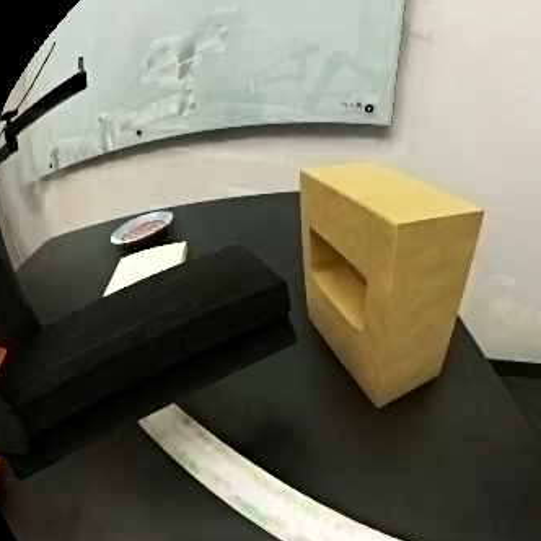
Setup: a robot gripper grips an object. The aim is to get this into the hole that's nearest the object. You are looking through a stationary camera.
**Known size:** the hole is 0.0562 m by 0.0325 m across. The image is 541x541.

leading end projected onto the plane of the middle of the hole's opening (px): [338, 268]
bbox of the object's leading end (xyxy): [240, 240, 302, 351]
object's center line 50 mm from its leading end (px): [153, 336]
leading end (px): [266, 289]
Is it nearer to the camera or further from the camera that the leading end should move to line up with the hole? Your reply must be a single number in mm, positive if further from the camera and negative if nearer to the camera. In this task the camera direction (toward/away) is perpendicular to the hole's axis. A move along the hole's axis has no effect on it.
8.5
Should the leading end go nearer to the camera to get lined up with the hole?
no
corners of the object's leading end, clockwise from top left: [240, 240], [289, 279], [302, 351], [252, 296]
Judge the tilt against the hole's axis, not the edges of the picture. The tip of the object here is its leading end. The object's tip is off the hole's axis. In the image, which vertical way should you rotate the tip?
Down
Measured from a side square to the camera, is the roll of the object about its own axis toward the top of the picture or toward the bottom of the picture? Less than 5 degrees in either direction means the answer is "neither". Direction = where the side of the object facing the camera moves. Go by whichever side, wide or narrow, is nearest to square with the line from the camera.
down
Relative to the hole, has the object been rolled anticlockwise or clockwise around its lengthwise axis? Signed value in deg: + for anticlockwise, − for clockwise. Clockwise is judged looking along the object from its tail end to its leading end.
6.8
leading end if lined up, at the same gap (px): [266, 298]
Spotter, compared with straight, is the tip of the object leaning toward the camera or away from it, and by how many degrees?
Away from the camera, 5.8°
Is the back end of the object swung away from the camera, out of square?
No
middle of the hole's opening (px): [333, 277]
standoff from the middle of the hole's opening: 33.7 mm
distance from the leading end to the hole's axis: 9.2 mm
